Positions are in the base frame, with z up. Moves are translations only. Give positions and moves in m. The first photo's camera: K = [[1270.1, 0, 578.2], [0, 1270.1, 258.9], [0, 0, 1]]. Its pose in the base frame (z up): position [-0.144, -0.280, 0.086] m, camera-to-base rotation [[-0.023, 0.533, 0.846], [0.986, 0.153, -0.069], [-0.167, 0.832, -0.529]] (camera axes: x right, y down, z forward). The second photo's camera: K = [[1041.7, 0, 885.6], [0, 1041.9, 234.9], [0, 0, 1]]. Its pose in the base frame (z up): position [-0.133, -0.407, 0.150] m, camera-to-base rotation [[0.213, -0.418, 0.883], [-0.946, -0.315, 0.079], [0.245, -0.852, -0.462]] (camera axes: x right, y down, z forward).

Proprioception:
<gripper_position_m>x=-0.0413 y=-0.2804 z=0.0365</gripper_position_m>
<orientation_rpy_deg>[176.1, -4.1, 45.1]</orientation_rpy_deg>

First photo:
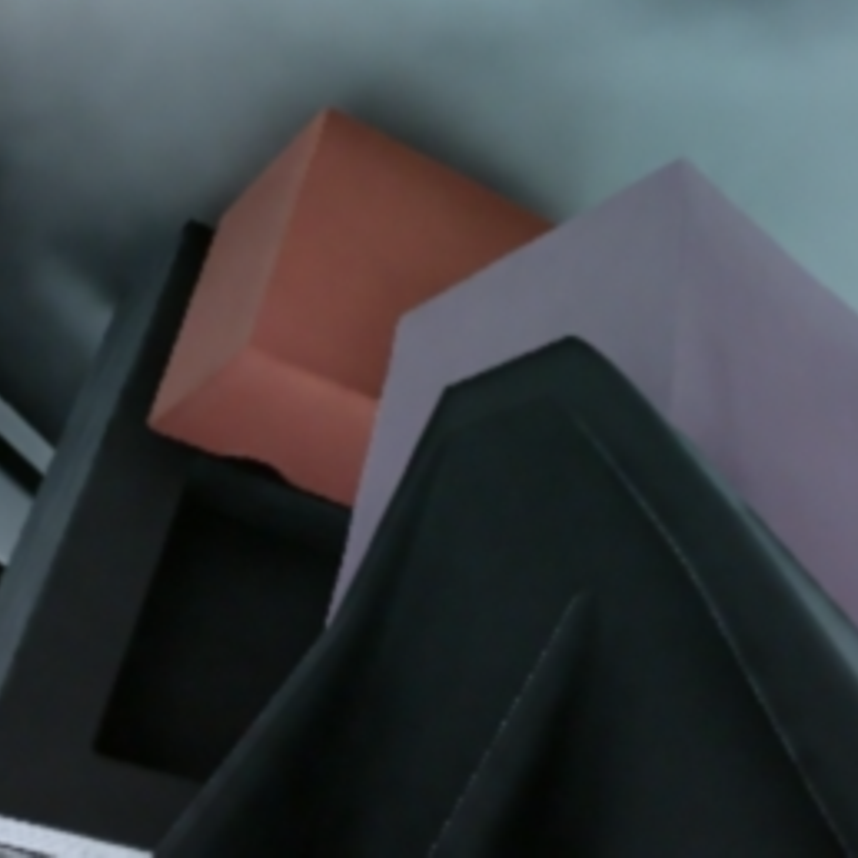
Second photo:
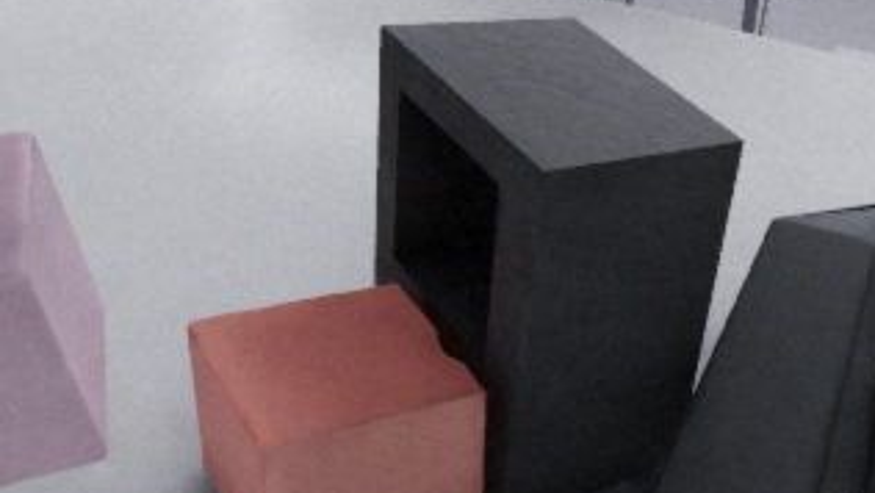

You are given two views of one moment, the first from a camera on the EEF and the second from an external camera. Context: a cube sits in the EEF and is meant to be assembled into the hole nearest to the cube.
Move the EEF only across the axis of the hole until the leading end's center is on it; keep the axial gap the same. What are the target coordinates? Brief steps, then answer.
Now at x=-0.0413 y=-0.2804 z=0.0365
Move by x=0.0003 y=0.0004 z=0.0000
x: -0.0413 + 0.0003 = -0.0410
y: -0.2804 + 0.0004 = -0.2800
z: 0.0365 + 0.0000 = 0.0365
Answer: x=-0.0410 y=-0.2800 z=0.0365
